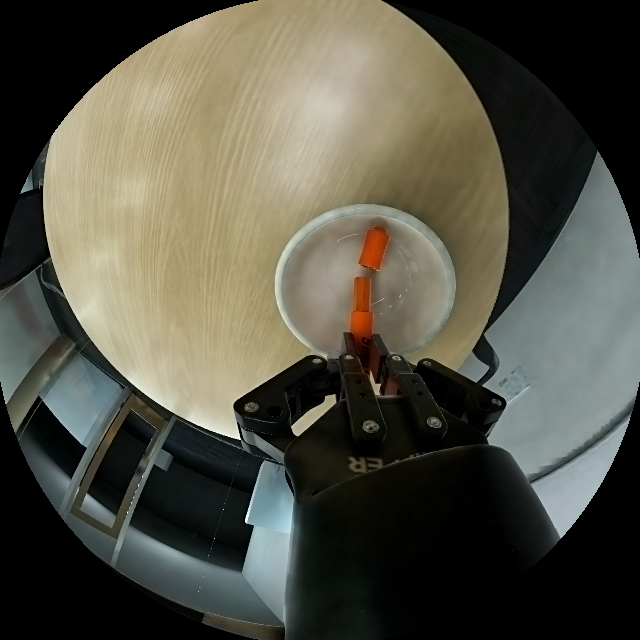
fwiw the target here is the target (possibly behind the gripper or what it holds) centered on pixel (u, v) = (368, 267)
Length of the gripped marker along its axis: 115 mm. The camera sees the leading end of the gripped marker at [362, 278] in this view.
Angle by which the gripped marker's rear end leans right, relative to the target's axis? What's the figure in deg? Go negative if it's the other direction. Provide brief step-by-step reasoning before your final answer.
Leading end at [362, 278]
50 mm back along its center line: [360, 342]
If it were straight, that would be at [344, 337]
The difference has a component of 16.7 px right
At about 1.26 px/mm, that's 16.7 / 1.26 = 13.3 mm
Its rear end leans asin(13.3 / 50) = 15° that way, so its leading end points left
So: 15
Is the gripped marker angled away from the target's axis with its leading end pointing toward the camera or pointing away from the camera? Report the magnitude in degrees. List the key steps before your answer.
If it were straight, the gripped marker would be seen about 88° from end-on
It's seen about 75° from end-on
Its rear end leans 88 - 75 = 13° toward the camera, so its leading end points away from the camera
So: 13° away
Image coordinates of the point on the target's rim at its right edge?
[378, 270]
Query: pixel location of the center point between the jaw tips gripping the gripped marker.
[359, 344]
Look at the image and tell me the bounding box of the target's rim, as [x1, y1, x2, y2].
[359, 264, 378, 270]
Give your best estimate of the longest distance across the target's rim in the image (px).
19
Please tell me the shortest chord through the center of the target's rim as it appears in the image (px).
2
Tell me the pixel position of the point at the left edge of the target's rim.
[359, 264]
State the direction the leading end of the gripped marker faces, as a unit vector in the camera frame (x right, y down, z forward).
[0.06, -1.00, 0.06]
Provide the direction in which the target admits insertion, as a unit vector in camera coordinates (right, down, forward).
[0.28, -0.94, -0.20]
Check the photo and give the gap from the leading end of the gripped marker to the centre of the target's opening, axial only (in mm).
9.4
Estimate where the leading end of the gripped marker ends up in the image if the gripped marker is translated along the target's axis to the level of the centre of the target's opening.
[366, 267]
